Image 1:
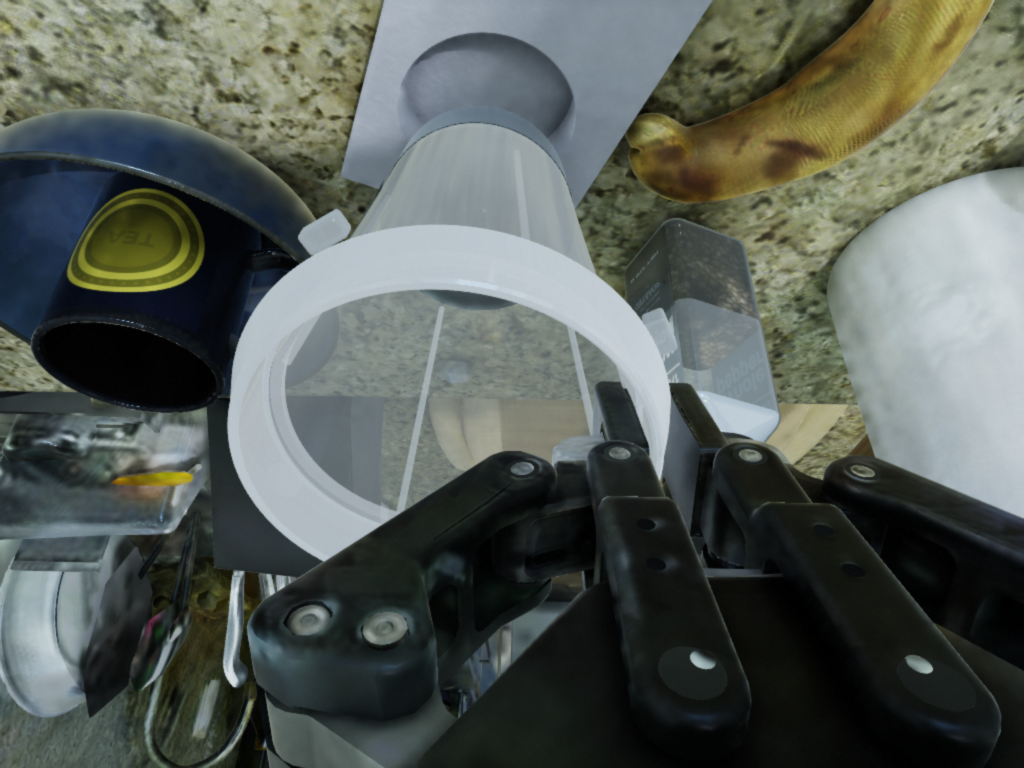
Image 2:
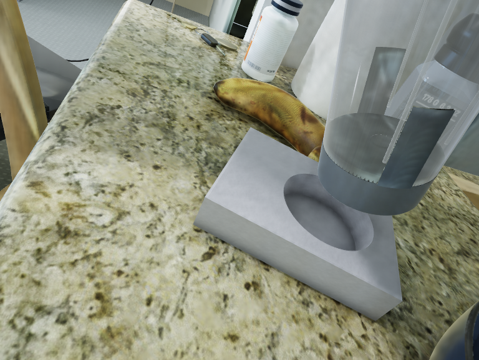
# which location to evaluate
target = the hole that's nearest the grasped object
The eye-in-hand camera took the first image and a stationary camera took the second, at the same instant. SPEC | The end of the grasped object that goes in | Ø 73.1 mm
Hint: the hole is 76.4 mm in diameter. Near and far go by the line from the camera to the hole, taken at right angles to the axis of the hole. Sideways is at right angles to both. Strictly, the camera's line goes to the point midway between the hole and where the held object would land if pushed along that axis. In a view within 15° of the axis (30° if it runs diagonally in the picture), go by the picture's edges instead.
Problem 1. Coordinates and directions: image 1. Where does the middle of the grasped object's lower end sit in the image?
(481, 193)
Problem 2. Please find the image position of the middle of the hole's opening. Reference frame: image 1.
(486, 119)
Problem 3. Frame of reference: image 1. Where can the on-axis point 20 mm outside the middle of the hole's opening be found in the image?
(484, 149)
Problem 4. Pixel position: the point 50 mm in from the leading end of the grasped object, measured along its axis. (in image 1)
(474, 248)
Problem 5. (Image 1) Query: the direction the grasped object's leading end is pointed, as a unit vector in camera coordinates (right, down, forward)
[0.01, -0.62, 0.79]
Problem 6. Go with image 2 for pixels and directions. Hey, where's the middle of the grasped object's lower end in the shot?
(367, 179)
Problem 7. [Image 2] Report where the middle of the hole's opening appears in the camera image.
(328, 208)
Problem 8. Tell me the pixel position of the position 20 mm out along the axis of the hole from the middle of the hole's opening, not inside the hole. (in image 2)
(343, 190)
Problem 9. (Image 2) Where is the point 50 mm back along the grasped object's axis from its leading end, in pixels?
(392, 117)
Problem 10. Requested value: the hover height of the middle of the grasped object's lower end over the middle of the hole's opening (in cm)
3.5 cm
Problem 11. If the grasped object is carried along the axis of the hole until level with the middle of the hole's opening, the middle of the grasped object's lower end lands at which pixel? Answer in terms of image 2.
(340, 212)
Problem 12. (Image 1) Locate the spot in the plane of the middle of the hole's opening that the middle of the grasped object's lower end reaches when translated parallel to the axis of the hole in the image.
(485, 139)
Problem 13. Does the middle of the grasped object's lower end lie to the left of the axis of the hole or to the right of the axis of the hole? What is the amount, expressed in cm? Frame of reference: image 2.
right, 0.8 cm
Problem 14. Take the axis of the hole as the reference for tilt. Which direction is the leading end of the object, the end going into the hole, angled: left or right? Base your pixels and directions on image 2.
right
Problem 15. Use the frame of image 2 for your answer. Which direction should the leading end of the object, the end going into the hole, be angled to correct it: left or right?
left
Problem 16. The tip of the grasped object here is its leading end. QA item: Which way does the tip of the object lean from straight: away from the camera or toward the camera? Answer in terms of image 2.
The tip leans 12° away from the camera.
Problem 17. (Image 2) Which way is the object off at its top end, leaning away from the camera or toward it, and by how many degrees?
Toward the camera, 12°
